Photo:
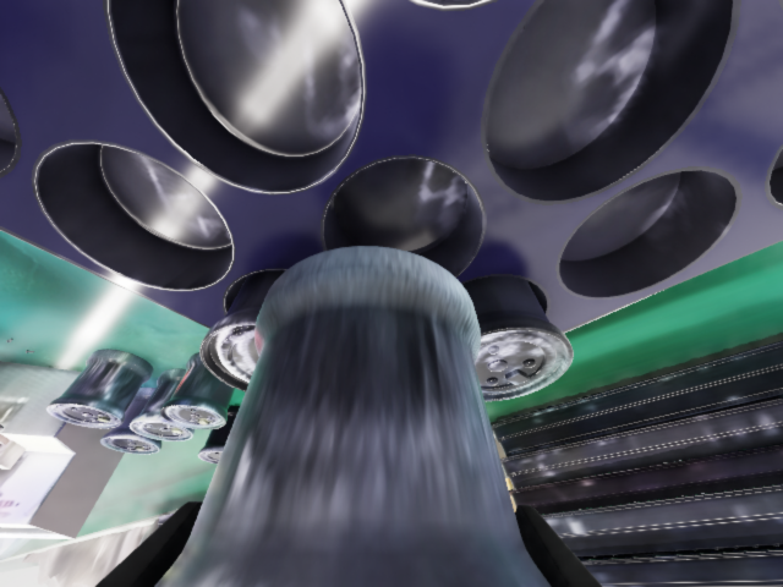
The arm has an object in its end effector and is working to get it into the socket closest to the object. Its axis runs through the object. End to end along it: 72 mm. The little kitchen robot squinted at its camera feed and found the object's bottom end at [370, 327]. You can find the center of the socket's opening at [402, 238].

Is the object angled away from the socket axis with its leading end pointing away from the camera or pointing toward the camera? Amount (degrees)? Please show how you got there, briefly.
If it were straight, the object would be seen about 51° from end-on
It's seen about 52° from end-on
Its tail end leans 52 - 51 = 1° away from the camera, so its leading end points toward the camera
Answer: Toward, 1 degree
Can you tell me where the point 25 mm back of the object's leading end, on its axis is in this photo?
[367, 395]
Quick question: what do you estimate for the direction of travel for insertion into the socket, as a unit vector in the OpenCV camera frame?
[-0.01, -0.70, 0.71]
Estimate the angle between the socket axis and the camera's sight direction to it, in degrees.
34 degrees
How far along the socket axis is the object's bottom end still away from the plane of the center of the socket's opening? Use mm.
50.8 mm
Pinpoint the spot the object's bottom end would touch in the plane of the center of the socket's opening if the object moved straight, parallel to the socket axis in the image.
[374, 242]
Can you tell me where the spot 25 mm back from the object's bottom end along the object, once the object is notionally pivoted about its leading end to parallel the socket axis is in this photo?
[367, 395]
